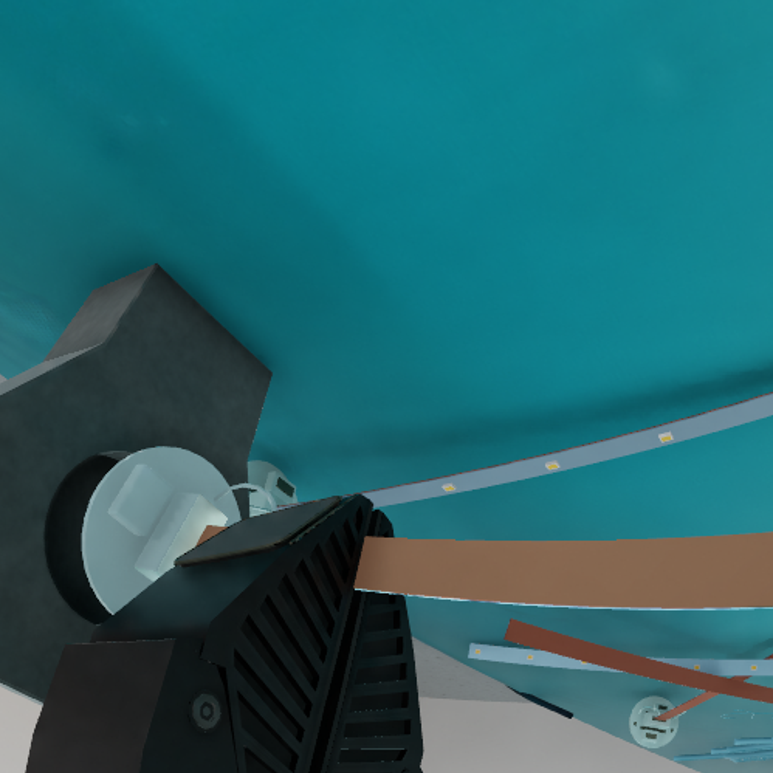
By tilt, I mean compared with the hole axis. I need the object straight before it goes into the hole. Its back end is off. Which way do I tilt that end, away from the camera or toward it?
Away from the camera.
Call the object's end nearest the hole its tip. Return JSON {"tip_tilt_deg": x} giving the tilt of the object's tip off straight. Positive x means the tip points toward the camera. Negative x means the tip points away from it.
{"tip_tilt_deg": -4.0}
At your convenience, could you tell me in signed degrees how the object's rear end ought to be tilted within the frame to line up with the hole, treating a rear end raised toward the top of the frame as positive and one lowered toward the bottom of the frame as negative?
+3.9°
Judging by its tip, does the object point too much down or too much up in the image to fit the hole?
up
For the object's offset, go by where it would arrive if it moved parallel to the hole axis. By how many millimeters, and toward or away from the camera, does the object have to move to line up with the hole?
0.8 mm away from the camera.
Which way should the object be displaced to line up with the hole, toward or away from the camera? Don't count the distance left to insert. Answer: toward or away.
away
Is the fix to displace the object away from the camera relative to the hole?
Yes
